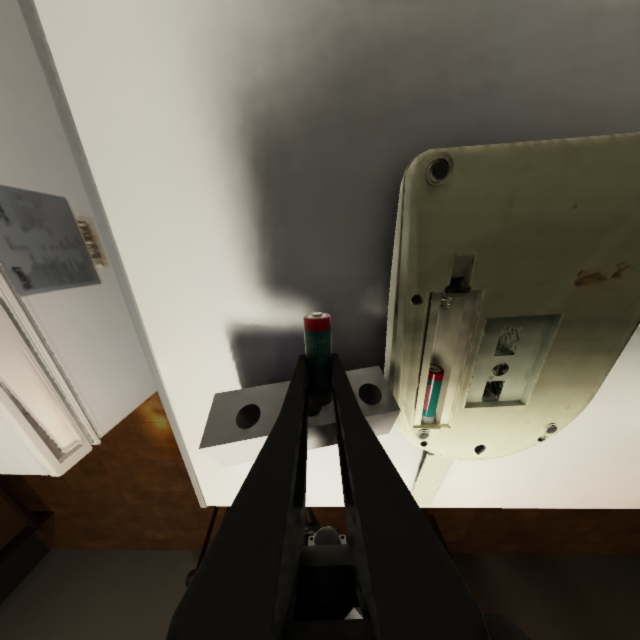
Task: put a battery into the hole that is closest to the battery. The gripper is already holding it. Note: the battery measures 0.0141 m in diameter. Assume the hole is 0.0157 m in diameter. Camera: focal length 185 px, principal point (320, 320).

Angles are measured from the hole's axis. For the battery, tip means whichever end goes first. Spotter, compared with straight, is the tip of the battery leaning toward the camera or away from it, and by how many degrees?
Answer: Toward the camera, 24°
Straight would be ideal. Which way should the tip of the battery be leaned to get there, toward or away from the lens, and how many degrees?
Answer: Away from the lens, 24°
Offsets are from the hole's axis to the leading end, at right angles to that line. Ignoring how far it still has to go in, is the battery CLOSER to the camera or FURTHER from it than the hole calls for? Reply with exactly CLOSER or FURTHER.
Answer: CLOSER
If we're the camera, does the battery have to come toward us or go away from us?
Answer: away from us
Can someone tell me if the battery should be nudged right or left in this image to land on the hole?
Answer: It should be nudged left.
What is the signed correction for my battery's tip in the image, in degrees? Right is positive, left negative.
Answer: 4°
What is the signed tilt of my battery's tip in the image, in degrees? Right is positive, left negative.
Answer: -4°
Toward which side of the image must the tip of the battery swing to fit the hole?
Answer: Right
